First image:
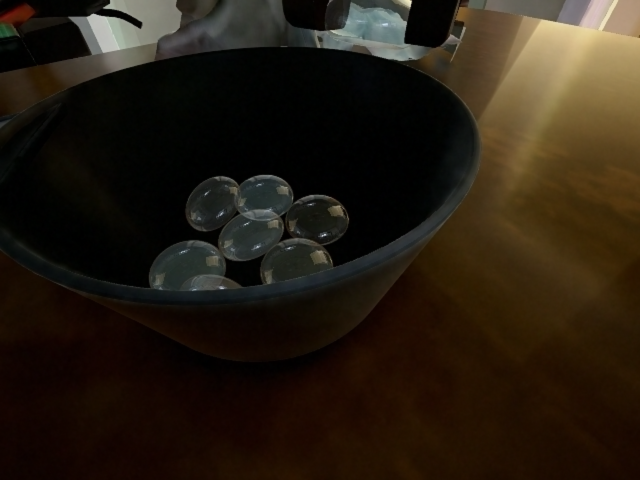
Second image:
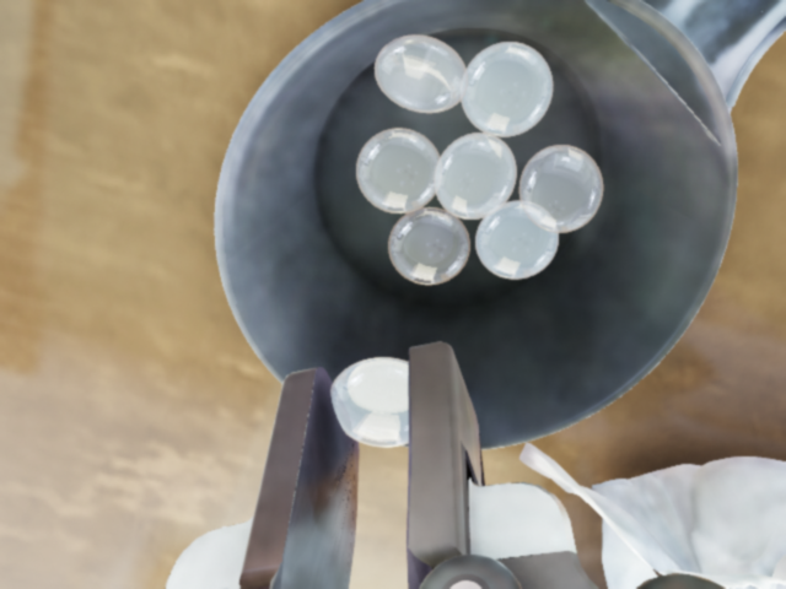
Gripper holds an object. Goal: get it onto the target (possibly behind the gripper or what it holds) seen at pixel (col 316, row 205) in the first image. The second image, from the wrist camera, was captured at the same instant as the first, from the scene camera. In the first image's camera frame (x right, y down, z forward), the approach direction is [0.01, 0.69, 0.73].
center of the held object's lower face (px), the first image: (368, 43)
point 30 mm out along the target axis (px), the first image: (313, 101)
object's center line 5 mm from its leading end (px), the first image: (373, 12)
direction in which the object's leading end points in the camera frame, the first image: [-0.11, 0.79, 0.60]
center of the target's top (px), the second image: (429, 256)
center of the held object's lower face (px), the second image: (385, 388)
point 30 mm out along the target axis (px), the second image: (432, 321)
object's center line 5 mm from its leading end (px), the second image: (384, 409)
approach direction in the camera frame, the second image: [0.03, -0.45, 0.89]
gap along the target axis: 41.0 mm
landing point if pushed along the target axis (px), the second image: (392, 285)
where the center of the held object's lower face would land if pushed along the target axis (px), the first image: (354, 203)
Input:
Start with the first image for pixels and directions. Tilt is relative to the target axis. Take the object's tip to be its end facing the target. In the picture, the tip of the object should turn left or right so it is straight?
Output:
right
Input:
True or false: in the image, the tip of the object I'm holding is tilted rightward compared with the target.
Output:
False
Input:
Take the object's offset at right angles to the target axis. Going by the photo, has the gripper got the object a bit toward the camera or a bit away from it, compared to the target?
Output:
A bit away from the camera, 1.4 mm.
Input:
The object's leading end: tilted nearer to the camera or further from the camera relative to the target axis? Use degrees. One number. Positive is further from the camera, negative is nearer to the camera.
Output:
-10
